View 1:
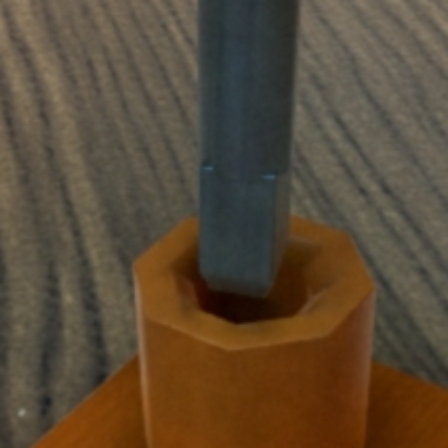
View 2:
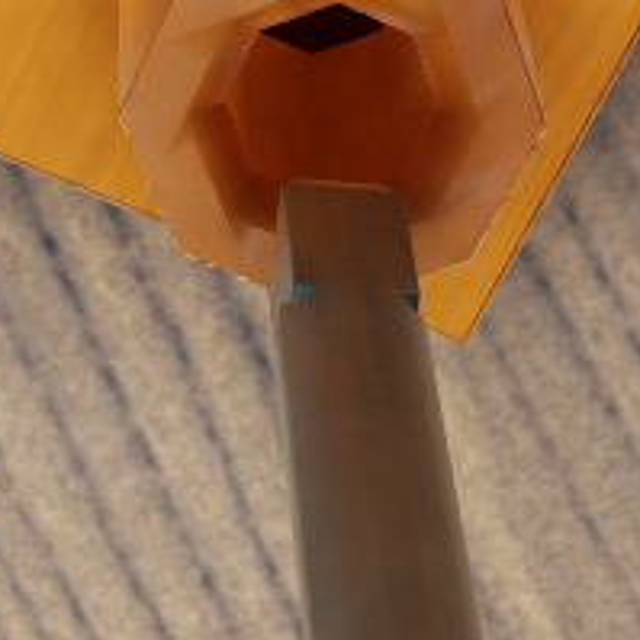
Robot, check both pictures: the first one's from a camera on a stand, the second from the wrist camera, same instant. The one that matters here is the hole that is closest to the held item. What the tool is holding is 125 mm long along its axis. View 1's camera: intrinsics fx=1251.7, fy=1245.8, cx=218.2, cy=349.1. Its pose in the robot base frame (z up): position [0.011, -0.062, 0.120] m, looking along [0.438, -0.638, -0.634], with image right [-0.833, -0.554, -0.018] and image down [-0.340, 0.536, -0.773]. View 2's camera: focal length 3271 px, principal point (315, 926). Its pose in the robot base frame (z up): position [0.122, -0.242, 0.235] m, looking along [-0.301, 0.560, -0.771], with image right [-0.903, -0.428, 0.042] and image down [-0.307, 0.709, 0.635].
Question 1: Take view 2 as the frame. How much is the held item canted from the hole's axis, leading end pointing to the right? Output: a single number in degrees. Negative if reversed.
-1
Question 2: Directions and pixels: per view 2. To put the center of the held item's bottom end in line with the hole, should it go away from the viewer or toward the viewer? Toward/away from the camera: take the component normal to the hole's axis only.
Toward
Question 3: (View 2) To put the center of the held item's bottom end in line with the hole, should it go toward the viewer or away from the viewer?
Toward
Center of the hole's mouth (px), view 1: (252, 272)
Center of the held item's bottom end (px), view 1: (244, 279)
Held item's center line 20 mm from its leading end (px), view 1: (247, 116)
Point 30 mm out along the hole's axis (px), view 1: (252, 26)
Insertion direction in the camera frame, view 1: [0.02, 0.77, 0.63]
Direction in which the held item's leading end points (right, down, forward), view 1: [0.00, 0.77, 0.64]
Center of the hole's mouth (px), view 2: (333, 120)
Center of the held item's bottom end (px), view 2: (332, 222)
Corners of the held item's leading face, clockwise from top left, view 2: (285, 169), (391, 178), (378, 274), (273, 266)
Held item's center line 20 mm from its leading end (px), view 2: (354, 377)
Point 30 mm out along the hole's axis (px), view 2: (357, 350)
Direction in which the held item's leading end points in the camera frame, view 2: [-0.06, -0.64, 0.77]
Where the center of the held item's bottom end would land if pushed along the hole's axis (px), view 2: (330, 200)
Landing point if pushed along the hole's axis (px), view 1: (244, 302)
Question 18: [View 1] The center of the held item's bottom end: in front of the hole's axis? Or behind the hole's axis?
In front
